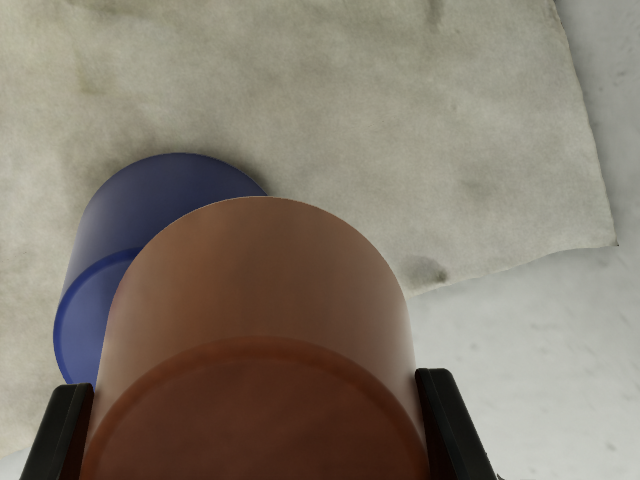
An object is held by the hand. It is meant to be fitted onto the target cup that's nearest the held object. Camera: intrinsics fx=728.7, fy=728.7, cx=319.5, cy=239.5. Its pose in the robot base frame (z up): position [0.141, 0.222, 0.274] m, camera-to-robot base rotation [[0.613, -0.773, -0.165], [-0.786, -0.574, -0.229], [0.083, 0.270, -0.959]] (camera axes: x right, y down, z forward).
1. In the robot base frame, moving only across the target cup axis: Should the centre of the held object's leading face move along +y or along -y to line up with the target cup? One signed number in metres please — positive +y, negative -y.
+0.0211
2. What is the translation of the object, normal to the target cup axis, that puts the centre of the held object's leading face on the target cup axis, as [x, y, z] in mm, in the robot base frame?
[-18.8, 21.1, 0.0]
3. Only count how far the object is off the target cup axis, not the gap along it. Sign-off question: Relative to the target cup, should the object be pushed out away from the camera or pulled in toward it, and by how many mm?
Out away from the camera, 7.1 mm
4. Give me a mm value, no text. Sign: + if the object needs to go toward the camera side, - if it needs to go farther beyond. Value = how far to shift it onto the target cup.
-7.1
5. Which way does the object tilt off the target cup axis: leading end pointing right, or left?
Right
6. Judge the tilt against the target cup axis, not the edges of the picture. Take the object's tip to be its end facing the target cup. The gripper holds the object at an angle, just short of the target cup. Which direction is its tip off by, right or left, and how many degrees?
Right, 2 degrees
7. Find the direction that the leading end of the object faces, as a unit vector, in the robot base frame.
[-0.08, -0.07, -0.99]
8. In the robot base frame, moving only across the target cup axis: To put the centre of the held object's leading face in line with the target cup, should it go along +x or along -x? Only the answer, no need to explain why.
-x
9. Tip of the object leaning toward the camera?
No
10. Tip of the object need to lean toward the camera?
Yes
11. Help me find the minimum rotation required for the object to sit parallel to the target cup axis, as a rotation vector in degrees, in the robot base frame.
[4, -5, 0]
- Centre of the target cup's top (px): (154, 345)
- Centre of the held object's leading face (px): (260, 344)
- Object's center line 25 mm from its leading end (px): (260, 378)
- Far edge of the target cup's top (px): (142, 432)
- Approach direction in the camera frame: [-0.08, -0.27, 0.96]
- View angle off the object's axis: 18°
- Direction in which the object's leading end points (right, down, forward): [-0.07, -0.17, 0.98]
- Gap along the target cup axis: 0.0062 m
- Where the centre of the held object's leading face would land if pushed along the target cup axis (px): (260, 335)
